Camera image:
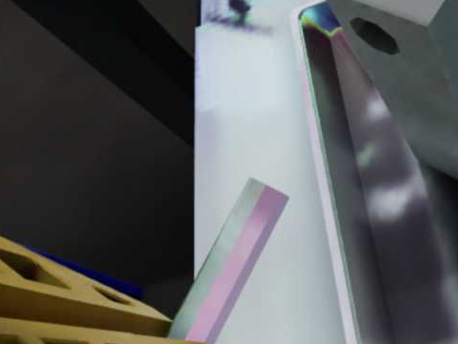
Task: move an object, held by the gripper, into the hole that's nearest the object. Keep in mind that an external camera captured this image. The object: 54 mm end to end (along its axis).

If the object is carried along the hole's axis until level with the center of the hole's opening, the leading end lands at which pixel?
(370, 40)

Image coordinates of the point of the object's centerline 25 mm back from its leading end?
(198, 323)

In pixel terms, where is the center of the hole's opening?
(374, 36)

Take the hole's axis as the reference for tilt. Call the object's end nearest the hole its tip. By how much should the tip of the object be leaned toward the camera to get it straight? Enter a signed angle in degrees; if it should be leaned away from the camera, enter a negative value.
-2.8°

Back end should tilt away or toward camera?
toward

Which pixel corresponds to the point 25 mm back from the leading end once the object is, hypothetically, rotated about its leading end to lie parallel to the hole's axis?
(182, 315)

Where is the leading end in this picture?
(269, 187)

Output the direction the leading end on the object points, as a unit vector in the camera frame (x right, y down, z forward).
[0.44, -0.87, 0.22]

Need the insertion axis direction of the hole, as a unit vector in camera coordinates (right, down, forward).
[0.54, -0.80, 0.27]

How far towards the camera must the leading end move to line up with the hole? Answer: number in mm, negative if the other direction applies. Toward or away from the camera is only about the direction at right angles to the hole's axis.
3

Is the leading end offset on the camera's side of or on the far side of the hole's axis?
Far side

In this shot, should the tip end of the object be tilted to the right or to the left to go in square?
It should be tilted to the right.

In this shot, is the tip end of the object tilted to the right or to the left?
It's tilted to the left.
